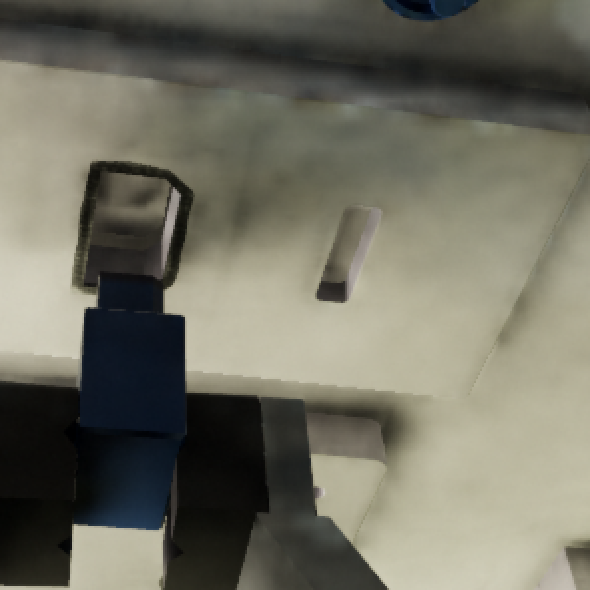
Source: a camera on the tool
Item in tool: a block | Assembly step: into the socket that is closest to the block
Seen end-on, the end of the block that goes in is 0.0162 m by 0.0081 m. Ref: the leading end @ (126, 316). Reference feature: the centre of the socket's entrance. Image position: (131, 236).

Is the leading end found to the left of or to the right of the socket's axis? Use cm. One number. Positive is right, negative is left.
-0.05

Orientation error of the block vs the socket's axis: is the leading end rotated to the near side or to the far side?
near side

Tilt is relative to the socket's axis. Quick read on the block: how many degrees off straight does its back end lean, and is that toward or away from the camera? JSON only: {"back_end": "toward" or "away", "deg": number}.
{"back_end": "away", "deg": 6.0}

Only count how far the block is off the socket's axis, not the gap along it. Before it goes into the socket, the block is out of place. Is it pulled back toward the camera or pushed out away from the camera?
Pushed out
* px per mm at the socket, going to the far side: 5.7
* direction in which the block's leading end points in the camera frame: [0.02, -0.78, 0.62]
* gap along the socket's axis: 1.23 cm
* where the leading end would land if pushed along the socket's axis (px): (127, 250)
